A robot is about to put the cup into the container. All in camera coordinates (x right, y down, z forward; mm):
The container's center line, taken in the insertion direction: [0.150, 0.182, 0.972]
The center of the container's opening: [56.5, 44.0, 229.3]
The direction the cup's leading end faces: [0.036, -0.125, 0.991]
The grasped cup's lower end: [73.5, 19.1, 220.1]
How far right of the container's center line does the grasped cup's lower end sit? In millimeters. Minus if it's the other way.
+19

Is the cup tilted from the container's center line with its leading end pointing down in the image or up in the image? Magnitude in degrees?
up, 18 degrees

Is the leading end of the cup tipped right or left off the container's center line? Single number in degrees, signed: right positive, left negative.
-6

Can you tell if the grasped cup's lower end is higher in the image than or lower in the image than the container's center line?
higher
